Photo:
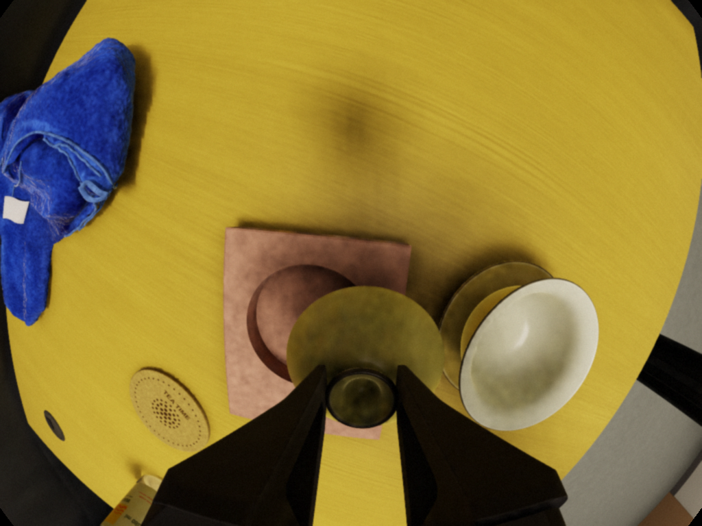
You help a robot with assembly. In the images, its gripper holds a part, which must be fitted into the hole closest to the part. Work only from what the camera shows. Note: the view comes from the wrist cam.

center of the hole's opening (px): (308, 330)
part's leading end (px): (364, 363)
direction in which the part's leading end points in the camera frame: [0.08, -0.13, 0.99]
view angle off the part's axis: 27 degrees
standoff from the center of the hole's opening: 35.0 mm
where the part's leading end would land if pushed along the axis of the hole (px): (366, 336)
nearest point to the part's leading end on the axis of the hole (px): (293, 355)
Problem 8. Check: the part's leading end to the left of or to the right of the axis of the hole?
right
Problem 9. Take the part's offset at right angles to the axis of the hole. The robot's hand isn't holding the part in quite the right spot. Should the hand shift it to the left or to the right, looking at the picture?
It should shift it to the left.
